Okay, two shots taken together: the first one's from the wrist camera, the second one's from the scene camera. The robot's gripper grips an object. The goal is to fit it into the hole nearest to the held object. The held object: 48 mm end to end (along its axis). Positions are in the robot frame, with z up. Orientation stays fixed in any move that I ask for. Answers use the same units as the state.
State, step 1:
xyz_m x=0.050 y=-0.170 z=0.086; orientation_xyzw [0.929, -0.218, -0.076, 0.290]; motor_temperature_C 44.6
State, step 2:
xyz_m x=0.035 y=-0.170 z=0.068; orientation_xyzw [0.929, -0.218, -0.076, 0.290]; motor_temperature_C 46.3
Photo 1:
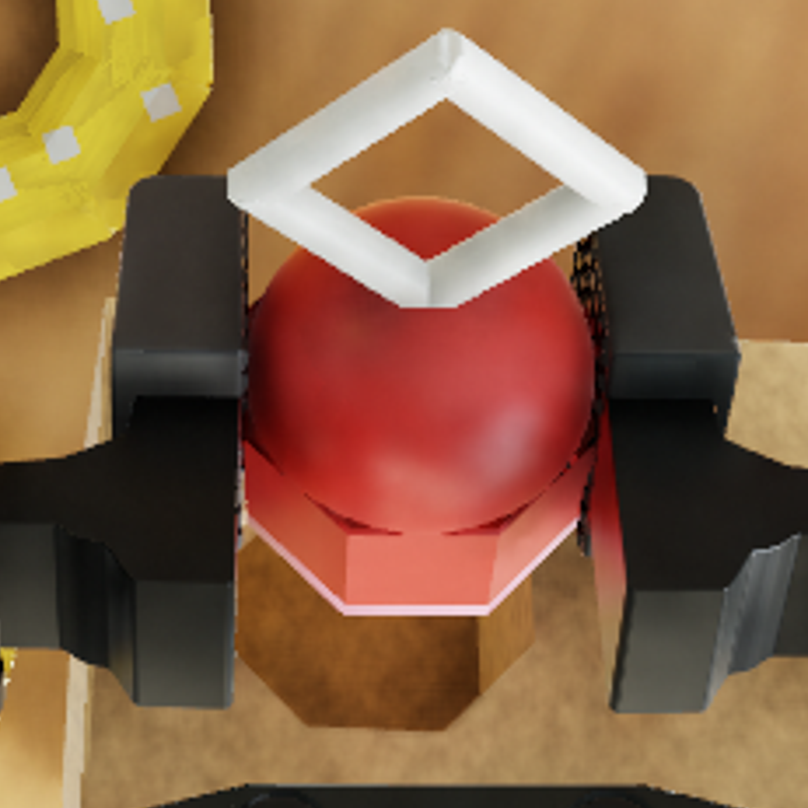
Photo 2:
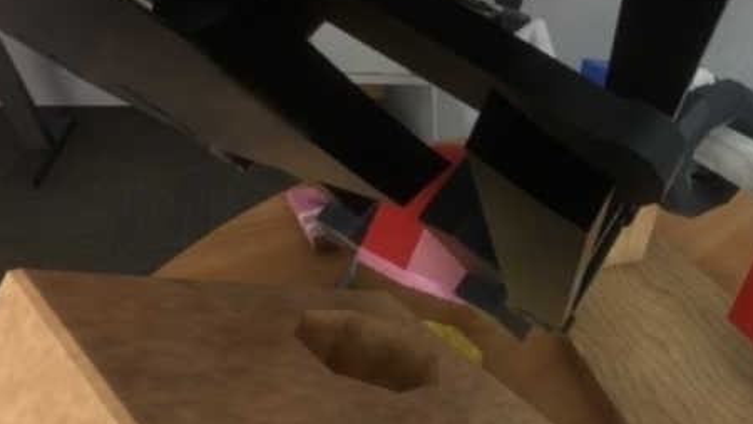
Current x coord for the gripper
0.035
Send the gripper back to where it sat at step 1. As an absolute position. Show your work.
Now at x=0.035 y=-0.170 z=0.068
Move by x=0.015 y=0.000 z=0.018
x: 0.035 + 0.015 = 0.050
y: -0.170 + 0.000 = -0.170
z: 0.068 + 0.018 = 0.086
Answer: x=0.050 y=-0.170 z=0.086
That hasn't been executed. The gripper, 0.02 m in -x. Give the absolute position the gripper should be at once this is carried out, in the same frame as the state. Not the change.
x=0.015 y=-0.170 z=0.068
